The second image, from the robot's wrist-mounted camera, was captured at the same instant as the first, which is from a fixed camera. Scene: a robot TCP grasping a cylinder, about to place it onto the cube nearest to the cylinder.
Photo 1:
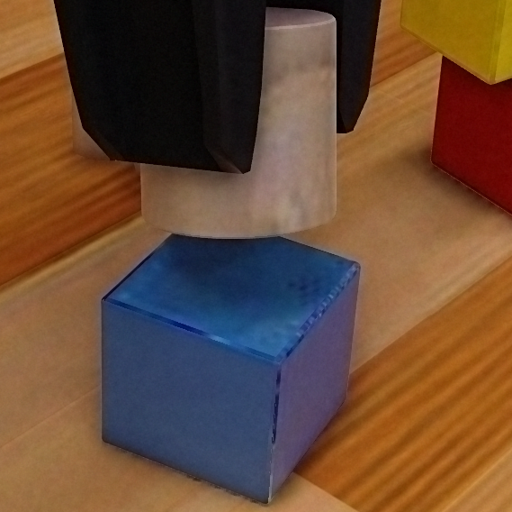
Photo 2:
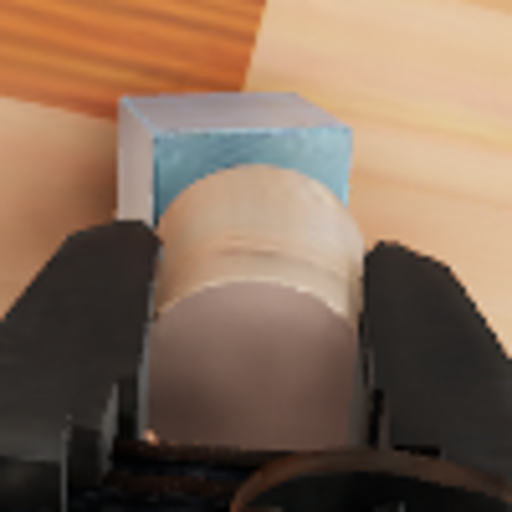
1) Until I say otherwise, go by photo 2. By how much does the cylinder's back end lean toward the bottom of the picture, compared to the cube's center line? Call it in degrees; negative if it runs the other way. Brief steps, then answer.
Leading end at [257, 260]
30 mm back along its center line: [251, 382]
If it were straight, that would be at [325, 335]
The difference has a component of 46.7 px toward the bottom of the picture
At about 7.89 px/mm, that's 46.7 / 7.89 = 5.9 mm
Its back end leans asin(5.9 / 30) = 11° that way, so its leading end points toward the top of the picture
=> +11
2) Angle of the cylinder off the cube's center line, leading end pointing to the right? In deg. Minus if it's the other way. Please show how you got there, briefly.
Leading end at [257, 260]
30 mm back along its center line: [251, 382]
If it were straight, that would be at [325, 335]
The difference has a component of 68.8 px to the left
At about 8.18 px/mm, that's 68.8 / 8.18 = 8.4 mm
Its back end leans asin(8.4 / 30) = 16° that way, so its leading end points to the right
=> +16
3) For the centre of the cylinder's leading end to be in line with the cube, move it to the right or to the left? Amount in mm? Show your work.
Leading end at [257, 260], cube at [251, 233]
Gap along the axis ≈ 10.3 mm
Pushed straight on, it lands at [238, 238]
Its miss has a component of 13.3 px to the left
Scale that way ≈ 6.82 px/mm
Offset = 13.3 / 6.82 = 2.0 mm
=> 2.0 mm right
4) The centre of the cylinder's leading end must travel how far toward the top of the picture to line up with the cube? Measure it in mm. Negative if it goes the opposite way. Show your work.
Leading end at [257, 260], cube at [251, 233]
Gap along the axis ≈ 10.3 mm
Pushed straight on, it lands at [238, 238]
Its miss has a component of 4.2 px toward the bottom of the picture
Scale that way ≈ 6.75 px/mm
Offset = 4.2 / 6.75 = 0.6 mm
=> +0.6
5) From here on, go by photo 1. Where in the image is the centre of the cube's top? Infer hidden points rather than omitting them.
[235, 279]
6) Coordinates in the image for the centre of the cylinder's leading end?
[239, 216]
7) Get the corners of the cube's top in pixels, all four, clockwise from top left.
[96, 298], [196, 206], [365, 261], [279, 362]
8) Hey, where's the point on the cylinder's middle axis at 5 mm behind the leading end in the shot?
[239, 184]
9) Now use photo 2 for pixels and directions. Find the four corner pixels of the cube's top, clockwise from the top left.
[152, 131], [354, 126], [343, 329], [148, 340]
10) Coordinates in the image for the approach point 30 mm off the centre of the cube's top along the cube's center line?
[315, 301]
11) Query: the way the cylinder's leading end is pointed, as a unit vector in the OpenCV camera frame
[0.08, -0.39, 0.92]
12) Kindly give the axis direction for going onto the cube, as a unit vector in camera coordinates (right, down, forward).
[-0.20, -0.20, 0.96]
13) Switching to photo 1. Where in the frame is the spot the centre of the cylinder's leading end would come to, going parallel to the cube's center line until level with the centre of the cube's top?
[237, 271]
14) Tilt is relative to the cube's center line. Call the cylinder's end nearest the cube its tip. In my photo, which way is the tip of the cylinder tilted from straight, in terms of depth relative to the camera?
Toward the camera
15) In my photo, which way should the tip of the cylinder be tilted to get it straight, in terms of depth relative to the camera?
Away from the camera
